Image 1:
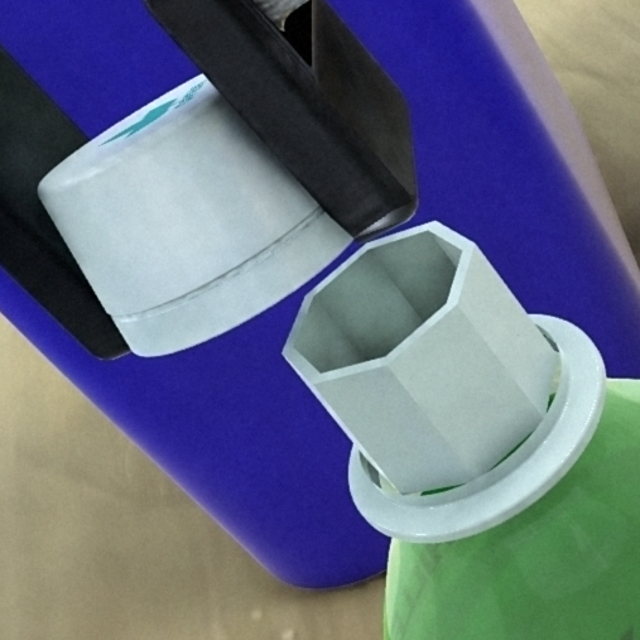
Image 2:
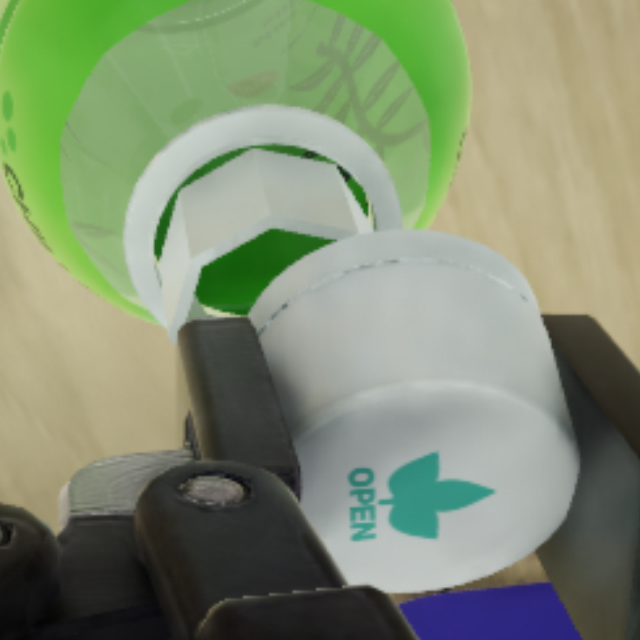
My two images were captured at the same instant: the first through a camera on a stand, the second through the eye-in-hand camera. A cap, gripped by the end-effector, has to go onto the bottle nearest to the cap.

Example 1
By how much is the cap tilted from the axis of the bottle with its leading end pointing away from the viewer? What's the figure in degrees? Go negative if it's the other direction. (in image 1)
-12
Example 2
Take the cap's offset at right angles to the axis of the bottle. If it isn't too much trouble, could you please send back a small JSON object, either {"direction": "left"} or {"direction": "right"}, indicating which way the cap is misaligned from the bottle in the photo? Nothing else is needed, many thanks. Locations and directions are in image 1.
{"direction": "left"}
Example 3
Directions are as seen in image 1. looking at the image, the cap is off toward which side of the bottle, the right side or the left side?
the left side
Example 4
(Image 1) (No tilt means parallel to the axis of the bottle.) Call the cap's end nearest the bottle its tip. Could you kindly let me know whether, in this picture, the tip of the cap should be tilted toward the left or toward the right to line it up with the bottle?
The tip should be tilted toward the right.
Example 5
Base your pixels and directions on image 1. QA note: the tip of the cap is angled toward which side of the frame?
Left
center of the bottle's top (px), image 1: [376, 299]
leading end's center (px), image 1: [249, 279]
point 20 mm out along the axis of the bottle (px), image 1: [272, 163]
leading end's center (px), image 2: [388, 340]
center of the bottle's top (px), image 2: [282, 318]
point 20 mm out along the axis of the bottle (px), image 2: [308, 420]
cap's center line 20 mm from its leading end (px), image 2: [417, 493]
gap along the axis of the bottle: 10.5 mm
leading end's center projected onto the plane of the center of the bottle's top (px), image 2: [370, 290]
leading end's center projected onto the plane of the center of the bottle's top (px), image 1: [304, 349]
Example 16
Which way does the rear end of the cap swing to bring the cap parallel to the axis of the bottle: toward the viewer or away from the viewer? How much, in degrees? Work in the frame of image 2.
toward, 13°
